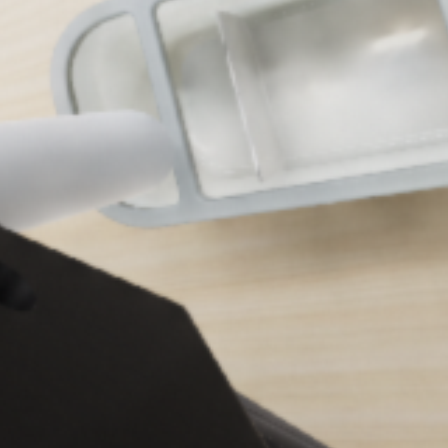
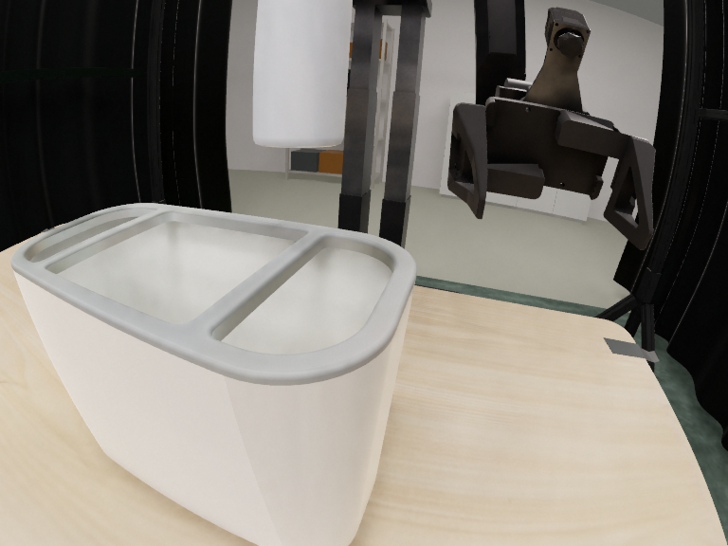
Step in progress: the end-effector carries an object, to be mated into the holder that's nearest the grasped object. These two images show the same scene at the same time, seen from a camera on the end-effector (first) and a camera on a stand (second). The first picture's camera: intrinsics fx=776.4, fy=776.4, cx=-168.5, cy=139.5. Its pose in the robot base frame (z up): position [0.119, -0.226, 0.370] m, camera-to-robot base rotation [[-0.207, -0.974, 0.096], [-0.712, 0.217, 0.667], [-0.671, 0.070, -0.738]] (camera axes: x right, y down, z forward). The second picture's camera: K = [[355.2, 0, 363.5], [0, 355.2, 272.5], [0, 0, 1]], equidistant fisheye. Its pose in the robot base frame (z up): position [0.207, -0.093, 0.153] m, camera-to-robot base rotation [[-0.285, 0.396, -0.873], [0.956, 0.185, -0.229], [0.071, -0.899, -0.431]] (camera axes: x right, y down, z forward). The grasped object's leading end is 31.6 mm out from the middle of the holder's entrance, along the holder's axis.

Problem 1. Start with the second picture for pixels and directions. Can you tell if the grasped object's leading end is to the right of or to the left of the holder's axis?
left
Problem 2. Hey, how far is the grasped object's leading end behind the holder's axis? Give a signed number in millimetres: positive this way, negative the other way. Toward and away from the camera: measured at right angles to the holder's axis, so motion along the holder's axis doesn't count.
18.2
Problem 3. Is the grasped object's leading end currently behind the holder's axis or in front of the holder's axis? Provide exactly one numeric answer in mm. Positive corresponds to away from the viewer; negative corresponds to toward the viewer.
18.2
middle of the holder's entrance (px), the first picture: (114, 116)
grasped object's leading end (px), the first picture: (132, 152)
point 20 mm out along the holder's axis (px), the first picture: (89, 119)
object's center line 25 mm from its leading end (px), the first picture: (97, 159)
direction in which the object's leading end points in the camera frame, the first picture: [0.67, -0.06, 0.74]
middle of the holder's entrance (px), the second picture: (328, 278)
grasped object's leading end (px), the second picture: (298, 143)
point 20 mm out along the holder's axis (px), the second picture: (331, 201)
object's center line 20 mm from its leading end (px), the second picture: (300, 71)
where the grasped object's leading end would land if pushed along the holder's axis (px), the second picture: (296, 250)
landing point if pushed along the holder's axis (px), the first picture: (170, 144)
